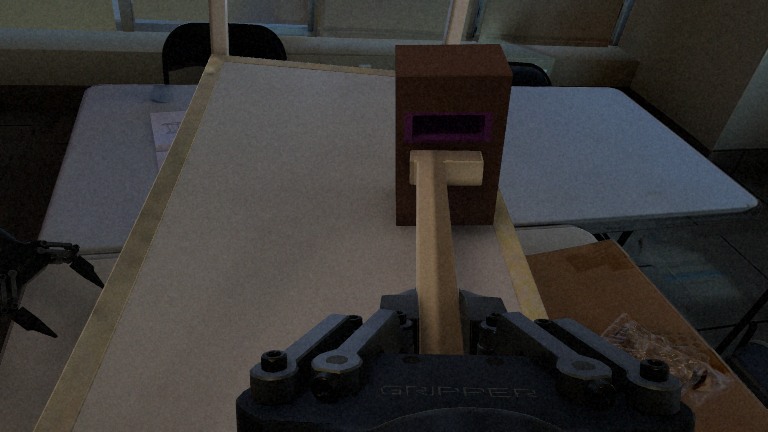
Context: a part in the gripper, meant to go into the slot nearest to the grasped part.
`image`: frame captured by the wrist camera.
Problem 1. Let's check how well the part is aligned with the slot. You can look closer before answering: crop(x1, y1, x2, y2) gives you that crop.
crop(290, 20, 640, 370)
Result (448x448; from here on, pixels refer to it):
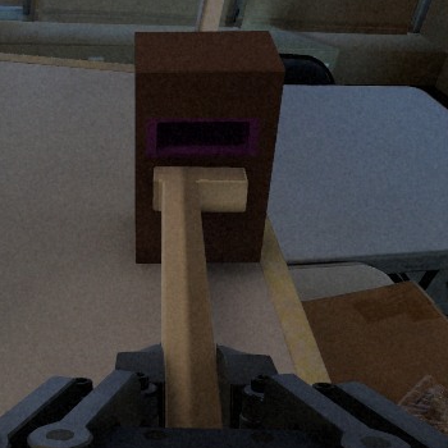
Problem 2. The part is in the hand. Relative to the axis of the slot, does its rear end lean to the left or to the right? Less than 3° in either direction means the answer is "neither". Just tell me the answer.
neither
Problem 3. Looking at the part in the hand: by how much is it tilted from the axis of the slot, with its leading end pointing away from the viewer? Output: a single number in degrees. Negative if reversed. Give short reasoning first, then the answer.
Leading end at (198, 181)
50 mm back along its center line: (203, 233)
If it were straight, that would be at (208, 245)
The difference has a component of 12.5 px toward the viewer
At about 1.92 px/mm, that's 12.5 / 1.92 = 6.5 mm
Its rear end leans asin(6.5 / 50) = 7° that way, so its leading end points away from the viewer
=> +7
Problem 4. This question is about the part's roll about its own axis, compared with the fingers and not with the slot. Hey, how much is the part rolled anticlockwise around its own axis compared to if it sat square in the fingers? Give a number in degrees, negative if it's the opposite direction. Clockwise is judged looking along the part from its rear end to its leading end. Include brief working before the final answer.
Across its leading end, its midline runs from (153, 181) to (243, 182)
Square in the fingers, that would run from (153, 181) to (243, 182)
So it's rolled about 0°
=> 0
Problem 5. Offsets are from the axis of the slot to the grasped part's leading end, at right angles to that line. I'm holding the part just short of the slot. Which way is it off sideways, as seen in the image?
Left.
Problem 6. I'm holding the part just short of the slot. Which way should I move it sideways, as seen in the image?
Right.
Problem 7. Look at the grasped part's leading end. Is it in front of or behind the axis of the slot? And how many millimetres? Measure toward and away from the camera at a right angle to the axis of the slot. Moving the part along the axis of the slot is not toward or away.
behind, 16.9 mm
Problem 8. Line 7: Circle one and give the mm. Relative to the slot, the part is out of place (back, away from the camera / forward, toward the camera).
Back, away from the camera, 16.9 mm
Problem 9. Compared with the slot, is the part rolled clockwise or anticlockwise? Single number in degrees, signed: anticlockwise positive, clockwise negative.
0
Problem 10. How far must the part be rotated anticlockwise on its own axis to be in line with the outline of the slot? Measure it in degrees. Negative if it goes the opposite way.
0
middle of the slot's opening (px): (202, 137)
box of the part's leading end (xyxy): [153, 165, 245, 197]
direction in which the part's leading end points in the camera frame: [0.05, -0.51, 0.86]
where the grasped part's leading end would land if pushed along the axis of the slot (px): (196, 170)
